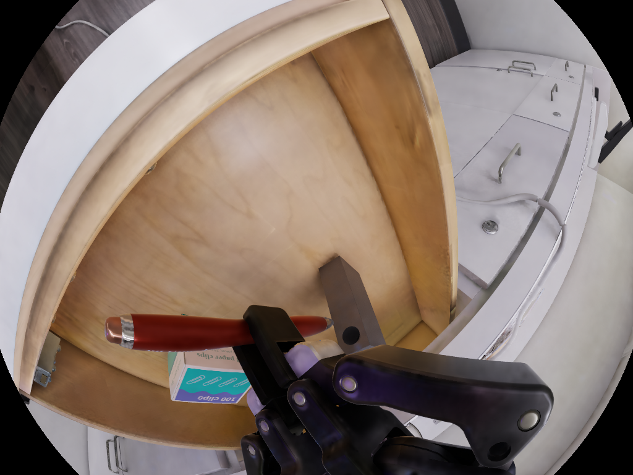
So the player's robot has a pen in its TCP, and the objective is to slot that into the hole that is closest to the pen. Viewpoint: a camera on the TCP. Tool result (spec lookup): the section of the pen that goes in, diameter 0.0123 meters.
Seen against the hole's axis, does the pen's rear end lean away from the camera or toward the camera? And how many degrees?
Toward, 12°
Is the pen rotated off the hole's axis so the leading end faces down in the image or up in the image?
Up
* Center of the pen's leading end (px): [331, 322]
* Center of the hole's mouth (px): [350, 335]
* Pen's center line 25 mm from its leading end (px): [312, 325]
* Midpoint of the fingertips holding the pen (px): [254, 321]
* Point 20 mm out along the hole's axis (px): [337, 330]
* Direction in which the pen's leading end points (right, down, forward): [0.51, 0.25, 0.82]
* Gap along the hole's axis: 27.8 mm
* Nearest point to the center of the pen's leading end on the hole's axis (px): [332, 327]
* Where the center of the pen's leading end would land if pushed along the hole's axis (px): [350, 330]
